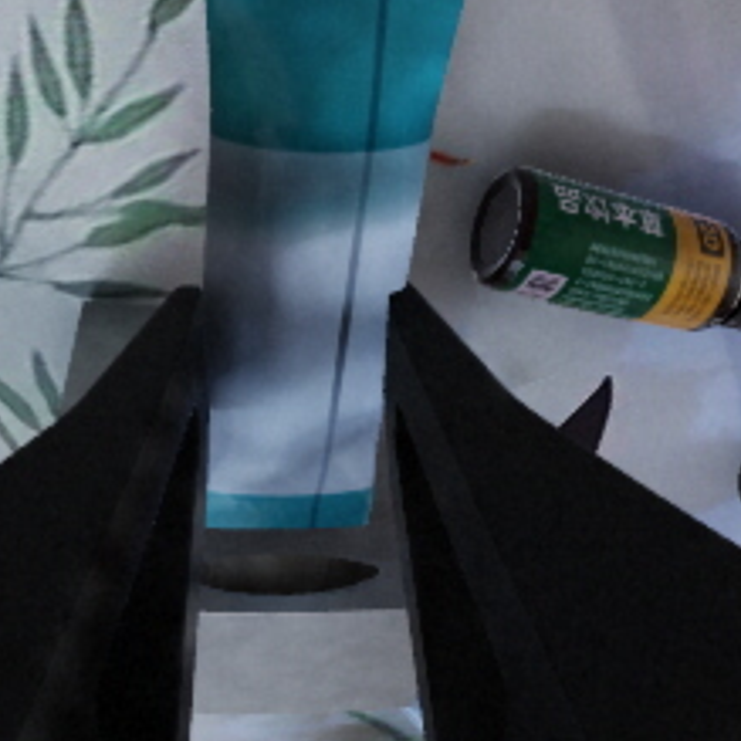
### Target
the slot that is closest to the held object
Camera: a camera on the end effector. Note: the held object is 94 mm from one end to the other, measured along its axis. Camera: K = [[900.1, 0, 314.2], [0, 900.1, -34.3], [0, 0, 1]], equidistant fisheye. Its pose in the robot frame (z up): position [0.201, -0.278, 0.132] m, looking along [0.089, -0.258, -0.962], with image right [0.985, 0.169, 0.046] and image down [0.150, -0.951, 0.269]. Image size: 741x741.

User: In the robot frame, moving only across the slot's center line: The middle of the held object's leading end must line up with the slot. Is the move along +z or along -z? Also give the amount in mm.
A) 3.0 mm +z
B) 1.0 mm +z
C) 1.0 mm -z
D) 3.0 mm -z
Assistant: A
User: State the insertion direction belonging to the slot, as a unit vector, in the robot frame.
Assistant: [0.09, -1.00, 0.00]
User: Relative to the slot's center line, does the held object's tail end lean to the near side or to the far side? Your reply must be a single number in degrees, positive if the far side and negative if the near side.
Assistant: -5
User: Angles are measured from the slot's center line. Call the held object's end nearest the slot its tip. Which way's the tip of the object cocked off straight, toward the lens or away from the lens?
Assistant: Away
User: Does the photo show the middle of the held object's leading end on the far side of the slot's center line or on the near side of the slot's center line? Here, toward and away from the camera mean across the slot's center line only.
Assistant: Far side
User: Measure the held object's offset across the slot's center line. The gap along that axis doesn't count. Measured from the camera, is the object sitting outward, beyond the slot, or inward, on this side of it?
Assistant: Outward
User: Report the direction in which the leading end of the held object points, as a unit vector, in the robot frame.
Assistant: [0.09, -0.99, -0.09]
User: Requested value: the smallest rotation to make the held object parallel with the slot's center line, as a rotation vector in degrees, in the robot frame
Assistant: [-5, 0, 0]
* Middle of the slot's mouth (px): [279, 574]
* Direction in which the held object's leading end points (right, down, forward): [-0.08, 0.93, 0.35]
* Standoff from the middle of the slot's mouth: 8.7 mm
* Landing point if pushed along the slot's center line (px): [277, 559]
